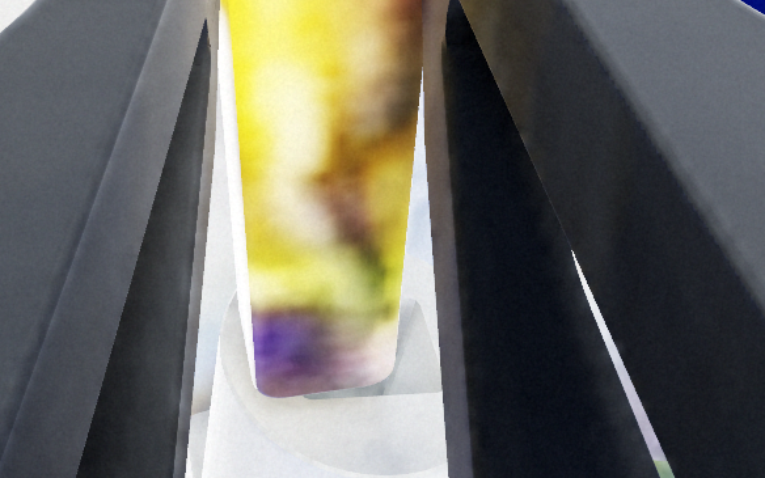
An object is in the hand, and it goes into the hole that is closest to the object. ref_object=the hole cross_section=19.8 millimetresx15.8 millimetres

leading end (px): (314, 351)
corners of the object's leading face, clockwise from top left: (245, 318), (362, 301), (388, 387), (262, 405)
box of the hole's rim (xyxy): [282, 297, 448, 400]
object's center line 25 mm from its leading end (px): (314, 222)
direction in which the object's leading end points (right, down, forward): [0.09, 0.71, 0.70]
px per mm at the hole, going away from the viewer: 5.8
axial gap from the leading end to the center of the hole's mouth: 4.2 mm
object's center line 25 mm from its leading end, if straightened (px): (345, 224)
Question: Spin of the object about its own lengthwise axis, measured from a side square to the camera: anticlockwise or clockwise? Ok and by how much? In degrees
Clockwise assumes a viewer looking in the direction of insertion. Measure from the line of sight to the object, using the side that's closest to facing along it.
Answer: 11 deg anticlockwise
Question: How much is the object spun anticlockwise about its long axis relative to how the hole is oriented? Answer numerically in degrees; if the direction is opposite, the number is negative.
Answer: 1
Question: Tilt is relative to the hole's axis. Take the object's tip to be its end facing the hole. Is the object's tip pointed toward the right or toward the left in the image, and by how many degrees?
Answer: Toward the right, 8°
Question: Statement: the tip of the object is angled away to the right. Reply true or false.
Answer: true
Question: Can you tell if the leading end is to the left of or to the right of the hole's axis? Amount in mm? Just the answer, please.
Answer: 5.9 mm left
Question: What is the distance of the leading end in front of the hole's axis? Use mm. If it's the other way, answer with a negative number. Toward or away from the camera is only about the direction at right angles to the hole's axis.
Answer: 6.1
